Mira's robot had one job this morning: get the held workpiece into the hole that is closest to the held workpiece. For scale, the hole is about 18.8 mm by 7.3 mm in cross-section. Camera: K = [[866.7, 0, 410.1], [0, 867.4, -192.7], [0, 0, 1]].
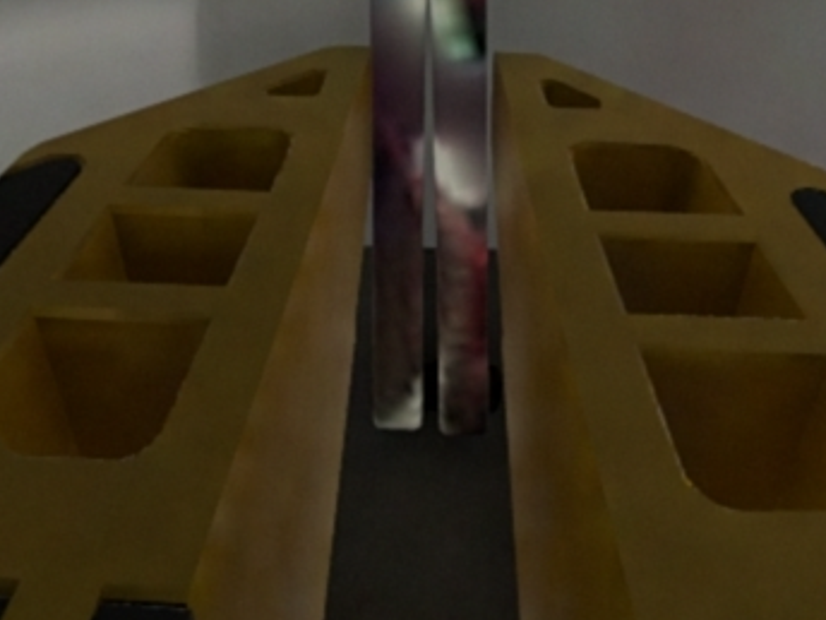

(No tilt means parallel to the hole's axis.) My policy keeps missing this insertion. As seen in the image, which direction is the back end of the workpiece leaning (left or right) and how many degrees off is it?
Right, 7.8 degrees
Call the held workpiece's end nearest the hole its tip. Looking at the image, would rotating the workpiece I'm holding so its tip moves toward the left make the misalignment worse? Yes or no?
Yes
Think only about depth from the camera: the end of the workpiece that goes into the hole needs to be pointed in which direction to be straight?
Toward the camera
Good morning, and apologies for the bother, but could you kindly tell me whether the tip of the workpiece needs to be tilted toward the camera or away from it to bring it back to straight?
Toward
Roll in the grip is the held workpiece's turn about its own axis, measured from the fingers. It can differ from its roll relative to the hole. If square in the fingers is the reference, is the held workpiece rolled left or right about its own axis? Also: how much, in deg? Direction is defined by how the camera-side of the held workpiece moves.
0.0°
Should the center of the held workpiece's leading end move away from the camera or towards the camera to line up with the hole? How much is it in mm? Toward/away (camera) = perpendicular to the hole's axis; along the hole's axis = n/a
8.0 mm away
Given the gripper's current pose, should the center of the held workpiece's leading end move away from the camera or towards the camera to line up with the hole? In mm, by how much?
8.0 mm away
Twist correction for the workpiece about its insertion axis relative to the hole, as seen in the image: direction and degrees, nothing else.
clockwise 8.6°
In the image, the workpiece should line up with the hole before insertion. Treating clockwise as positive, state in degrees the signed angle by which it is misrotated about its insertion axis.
-8.6°
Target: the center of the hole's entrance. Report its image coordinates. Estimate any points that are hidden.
(434, 385)
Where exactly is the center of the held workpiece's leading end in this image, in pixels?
(430, 422)
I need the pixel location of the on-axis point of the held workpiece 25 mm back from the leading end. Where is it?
(429, 267)
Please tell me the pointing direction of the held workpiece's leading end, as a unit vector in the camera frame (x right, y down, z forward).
[0.01, 0.95, 0.30]
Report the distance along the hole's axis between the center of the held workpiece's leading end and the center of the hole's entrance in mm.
3.4 mm
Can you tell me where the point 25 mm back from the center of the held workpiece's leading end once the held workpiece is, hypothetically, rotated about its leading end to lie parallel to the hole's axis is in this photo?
(400, 264)
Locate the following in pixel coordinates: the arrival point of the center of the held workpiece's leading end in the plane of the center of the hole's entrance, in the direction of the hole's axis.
(434, 442)
